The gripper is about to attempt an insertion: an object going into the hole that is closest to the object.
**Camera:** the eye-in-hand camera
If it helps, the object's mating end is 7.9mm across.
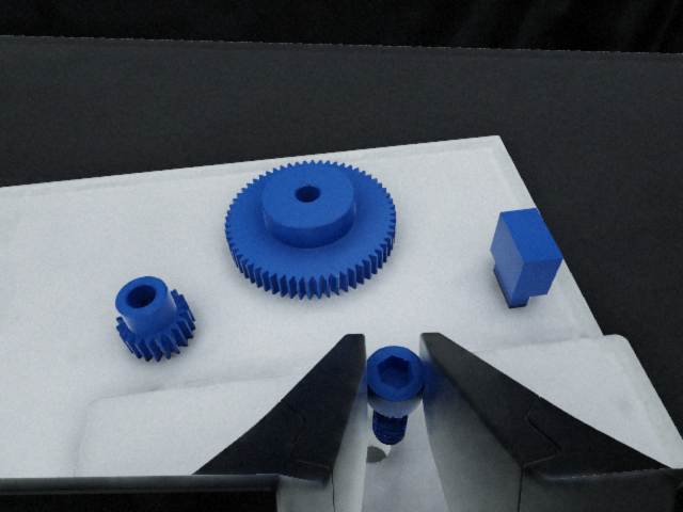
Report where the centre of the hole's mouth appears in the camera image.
x=372, y=444
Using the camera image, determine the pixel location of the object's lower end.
x=389, y=428
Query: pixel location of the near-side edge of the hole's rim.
x=371, y=462
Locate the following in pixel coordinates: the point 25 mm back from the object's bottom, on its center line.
x=394, y=378
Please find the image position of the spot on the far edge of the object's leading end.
x=389, y=412
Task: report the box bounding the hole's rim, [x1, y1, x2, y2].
[354, 426, 390, 462]
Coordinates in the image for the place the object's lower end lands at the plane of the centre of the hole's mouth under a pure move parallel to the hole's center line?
x=388, y=441
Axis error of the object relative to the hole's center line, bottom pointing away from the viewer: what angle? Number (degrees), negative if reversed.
-1
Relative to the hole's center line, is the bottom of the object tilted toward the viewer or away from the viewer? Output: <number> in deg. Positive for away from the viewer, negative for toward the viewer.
-1
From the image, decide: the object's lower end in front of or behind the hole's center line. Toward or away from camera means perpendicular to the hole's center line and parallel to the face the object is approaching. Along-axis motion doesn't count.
behind
